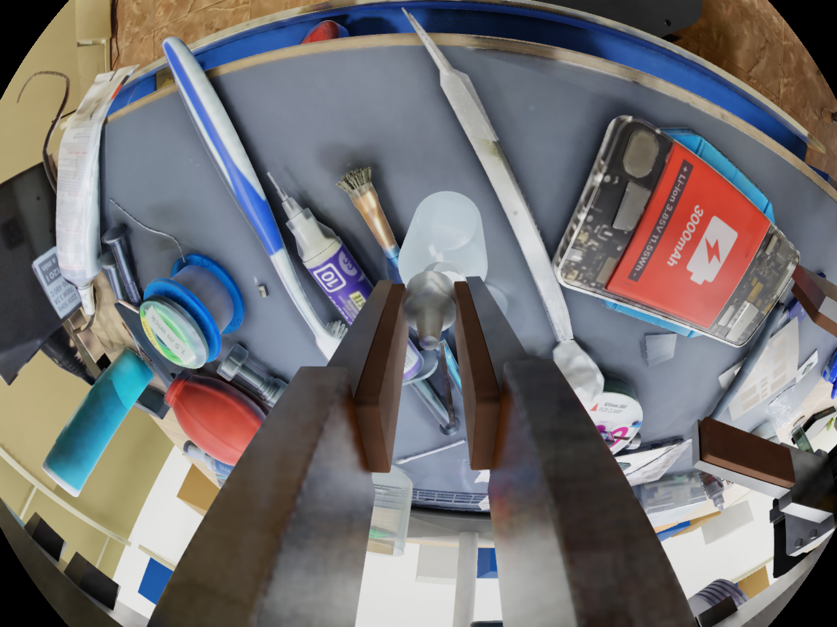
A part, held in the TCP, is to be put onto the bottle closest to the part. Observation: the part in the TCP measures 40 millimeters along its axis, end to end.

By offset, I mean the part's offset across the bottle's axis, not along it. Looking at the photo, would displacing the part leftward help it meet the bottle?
No
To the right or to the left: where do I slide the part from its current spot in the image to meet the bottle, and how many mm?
To the right, 4.6 mm
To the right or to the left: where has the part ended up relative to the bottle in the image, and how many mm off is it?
To the left, 4.6 mm
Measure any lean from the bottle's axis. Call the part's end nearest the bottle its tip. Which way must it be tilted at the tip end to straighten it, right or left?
right
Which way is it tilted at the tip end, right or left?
left
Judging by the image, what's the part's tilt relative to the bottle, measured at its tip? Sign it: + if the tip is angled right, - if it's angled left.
-3.5°
